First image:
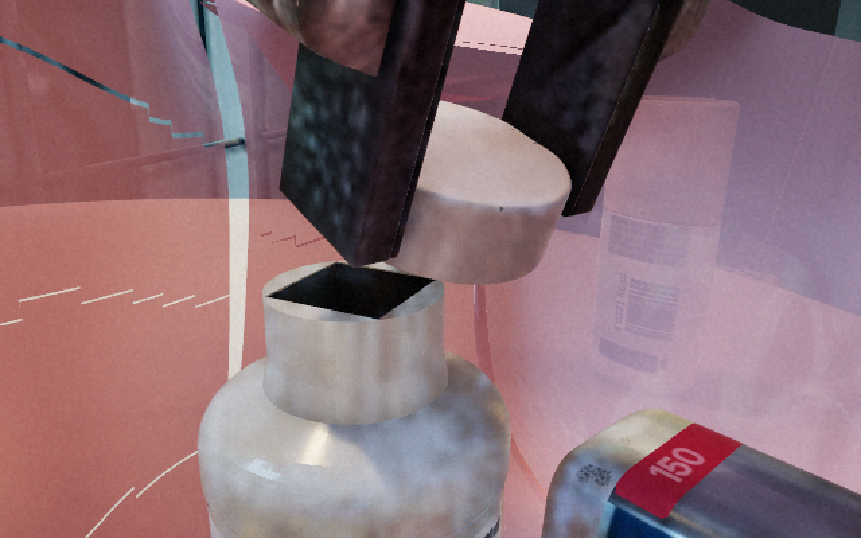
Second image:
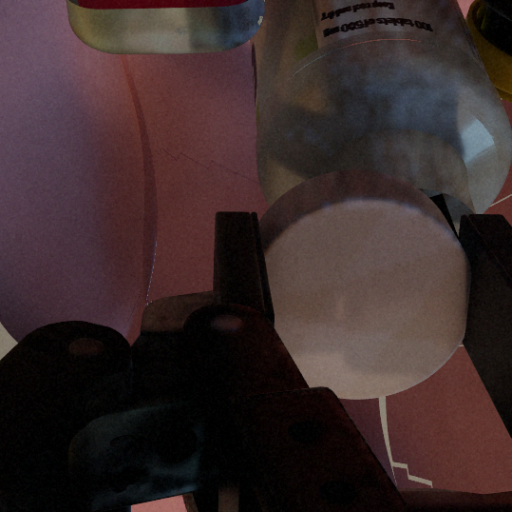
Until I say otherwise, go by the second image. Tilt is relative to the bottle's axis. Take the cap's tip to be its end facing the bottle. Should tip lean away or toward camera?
toward
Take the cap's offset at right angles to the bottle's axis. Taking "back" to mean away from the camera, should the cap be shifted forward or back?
back
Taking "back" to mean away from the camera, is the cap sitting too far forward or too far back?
too far forward
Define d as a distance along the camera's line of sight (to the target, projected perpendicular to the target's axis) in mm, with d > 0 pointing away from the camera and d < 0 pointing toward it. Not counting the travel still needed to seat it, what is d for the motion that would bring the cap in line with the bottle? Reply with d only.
9
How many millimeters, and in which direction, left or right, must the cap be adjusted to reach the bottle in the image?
10 mm, right
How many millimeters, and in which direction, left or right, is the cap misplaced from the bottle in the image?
10 mm, left
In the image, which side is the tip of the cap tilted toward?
Left
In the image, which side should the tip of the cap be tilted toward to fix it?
Right
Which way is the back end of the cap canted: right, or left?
It's canted right.
